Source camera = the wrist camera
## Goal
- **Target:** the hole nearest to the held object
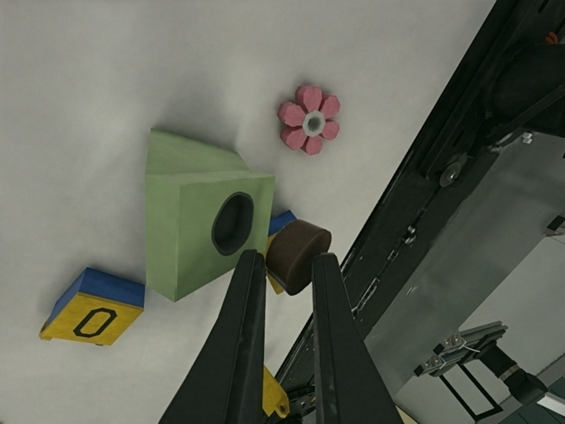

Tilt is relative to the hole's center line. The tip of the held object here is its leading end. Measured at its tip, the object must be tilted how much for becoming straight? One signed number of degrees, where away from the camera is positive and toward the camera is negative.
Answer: -5°
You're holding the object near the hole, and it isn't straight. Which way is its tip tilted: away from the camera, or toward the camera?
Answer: away
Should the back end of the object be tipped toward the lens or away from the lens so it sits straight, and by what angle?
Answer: Away from the lens, 5°
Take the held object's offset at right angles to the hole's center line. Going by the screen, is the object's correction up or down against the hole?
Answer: The correction is up on the screen.
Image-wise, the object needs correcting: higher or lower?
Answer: Higher
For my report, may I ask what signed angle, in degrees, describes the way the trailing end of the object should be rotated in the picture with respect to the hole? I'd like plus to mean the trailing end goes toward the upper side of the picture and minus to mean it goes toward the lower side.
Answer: +12°
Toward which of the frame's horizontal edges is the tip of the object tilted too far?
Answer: Toward the top edge
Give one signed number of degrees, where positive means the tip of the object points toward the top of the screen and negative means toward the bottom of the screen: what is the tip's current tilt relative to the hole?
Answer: 12
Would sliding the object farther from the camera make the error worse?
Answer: No
